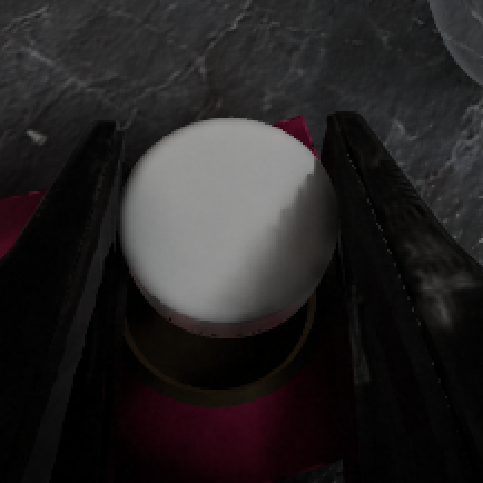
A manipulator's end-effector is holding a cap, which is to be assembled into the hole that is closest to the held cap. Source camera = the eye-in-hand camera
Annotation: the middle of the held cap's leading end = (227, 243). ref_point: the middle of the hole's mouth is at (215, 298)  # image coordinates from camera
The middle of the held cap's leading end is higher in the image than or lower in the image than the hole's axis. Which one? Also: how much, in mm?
8 mm higher

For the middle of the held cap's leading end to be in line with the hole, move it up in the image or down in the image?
Down

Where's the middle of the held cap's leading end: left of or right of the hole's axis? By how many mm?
2 mm right

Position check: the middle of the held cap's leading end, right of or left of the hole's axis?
Right

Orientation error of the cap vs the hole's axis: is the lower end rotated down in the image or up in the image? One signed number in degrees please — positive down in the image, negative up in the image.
+6

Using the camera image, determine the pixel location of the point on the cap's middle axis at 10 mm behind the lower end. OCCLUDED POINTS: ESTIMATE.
(228, 225)

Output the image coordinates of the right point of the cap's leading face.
(326, 238)

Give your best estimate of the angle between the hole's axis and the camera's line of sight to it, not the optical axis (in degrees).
4

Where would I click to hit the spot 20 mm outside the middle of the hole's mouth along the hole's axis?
(214, 287)

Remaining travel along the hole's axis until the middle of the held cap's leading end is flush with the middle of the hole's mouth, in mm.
Can't tell exactly from nearly end-on: roughly 0 to 12 mm. A side view would help.

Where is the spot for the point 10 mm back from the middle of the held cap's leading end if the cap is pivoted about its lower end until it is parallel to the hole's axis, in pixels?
(227, 232)

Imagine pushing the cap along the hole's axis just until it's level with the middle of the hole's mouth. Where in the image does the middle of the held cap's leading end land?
(227, 250)
